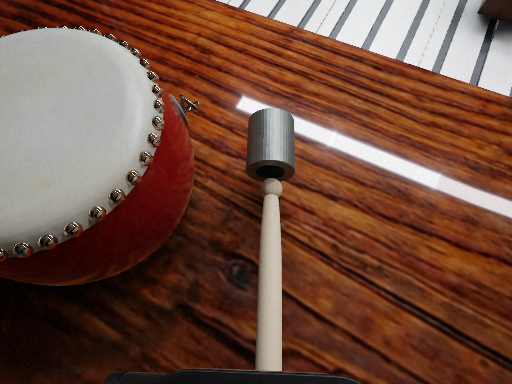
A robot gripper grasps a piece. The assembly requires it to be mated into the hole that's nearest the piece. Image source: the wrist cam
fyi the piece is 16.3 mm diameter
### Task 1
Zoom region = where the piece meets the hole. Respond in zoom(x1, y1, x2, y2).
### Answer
zoom(180, 130, 320, 270)
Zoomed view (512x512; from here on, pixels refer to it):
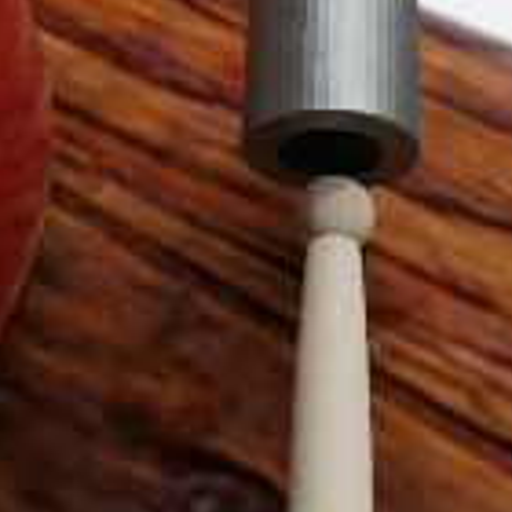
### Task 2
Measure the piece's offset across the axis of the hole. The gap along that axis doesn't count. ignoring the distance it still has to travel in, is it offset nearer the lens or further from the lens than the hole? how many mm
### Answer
further from the lens, 7 mm
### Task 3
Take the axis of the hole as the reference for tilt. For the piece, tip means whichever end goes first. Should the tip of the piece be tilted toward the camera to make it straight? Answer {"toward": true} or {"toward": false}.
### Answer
{"toward": true}
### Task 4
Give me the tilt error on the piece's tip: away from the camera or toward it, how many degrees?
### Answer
Away from the camera, 4.9°
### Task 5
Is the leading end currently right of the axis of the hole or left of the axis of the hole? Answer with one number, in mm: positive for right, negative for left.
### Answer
1
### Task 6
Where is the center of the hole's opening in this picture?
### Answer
(330, 154)
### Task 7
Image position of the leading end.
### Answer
(334, 181)
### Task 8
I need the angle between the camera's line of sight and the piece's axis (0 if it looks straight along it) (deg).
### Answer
59.6°
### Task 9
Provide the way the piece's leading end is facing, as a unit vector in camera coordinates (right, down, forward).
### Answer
[0.04, -0.88, 0.47]
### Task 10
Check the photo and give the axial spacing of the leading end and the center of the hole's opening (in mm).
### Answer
2 mm
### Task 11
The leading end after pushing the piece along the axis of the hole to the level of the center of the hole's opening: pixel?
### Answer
(334, 170)
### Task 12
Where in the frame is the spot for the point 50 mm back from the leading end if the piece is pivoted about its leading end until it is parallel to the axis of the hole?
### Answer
(330, 424)
